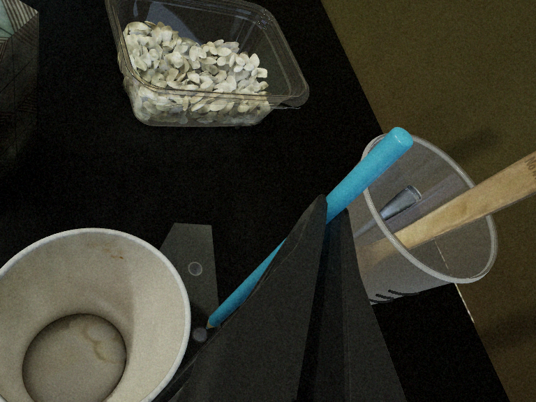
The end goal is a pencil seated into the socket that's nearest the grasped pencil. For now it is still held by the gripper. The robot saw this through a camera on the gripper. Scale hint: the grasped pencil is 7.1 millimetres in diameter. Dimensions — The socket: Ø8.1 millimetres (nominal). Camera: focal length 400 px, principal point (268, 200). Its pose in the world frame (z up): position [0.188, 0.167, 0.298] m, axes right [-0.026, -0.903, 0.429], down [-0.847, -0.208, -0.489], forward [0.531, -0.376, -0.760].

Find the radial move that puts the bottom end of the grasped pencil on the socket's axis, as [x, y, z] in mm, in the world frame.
[0.1, -0.7, 0.0]
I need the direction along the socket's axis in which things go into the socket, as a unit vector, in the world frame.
[0.00, 0.00, -1.00]
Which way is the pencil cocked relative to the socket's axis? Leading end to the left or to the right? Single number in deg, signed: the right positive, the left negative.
1
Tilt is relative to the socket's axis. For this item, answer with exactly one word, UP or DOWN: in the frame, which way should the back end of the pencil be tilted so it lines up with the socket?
DOWN
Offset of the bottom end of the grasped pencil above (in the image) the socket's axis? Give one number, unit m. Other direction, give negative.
-0.0001
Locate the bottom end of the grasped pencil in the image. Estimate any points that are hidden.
(206, 328)
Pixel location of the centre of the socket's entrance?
(199, 334)
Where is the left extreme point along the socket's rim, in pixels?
(193, 333)
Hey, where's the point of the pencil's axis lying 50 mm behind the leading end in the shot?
(237, 298)
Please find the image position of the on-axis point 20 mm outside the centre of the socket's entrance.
(209, 326)
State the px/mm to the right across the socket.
1.6
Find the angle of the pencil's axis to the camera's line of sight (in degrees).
24°
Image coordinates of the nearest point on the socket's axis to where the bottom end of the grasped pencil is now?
(207, 328)
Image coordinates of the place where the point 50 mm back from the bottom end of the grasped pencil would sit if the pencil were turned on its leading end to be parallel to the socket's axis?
(238, 303)
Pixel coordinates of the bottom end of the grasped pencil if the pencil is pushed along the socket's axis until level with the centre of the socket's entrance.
(198, 334)
